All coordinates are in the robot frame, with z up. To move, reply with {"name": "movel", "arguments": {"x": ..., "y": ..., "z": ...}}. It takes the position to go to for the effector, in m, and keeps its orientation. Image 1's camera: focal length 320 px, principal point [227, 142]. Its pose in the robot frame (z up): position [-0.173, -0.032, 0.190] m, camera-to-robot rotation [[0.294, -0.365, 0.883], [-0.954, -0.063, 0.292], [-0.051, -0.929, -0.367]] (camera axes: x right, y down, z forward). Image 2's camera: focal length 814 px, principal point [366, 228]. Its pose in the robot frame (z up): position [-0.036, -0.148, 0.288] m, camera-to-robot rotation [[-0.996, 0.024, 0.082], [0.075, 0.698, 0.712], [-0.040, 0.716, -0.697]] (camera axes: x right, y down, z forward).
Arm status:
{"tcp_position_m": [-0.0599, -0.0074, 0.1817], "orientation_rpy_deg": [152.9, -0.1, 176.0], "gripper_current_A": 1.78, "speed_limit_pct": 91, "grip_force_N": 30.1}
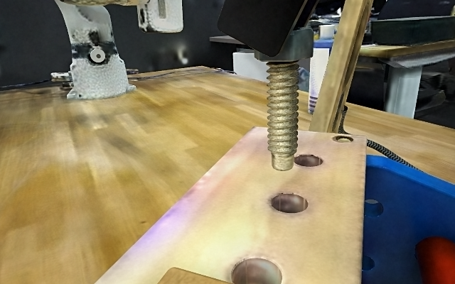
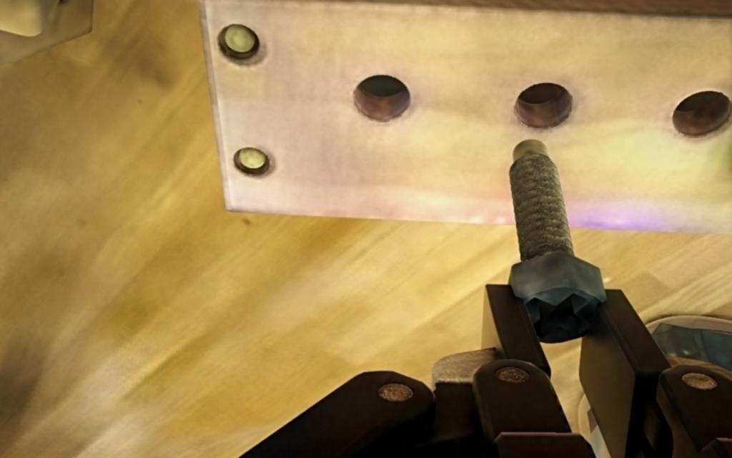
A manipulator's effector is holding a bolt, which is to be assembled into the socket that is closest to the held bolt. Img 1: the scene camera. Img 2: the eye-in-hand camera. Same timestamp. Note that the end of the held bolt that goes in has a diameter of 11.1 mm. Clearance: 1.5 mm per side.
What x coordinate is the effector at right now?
-0.0599 m
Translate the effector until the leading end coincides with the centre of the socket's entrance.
{"name": "movel", "arguments": {"x": -0.0643, "y": -0.0109, "z": 0.1688}}
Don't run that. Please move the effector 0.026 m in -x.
{"name": "movel", "arguments": {"x": -0.0859, "y": -0.0074, "z": 0.1817}}
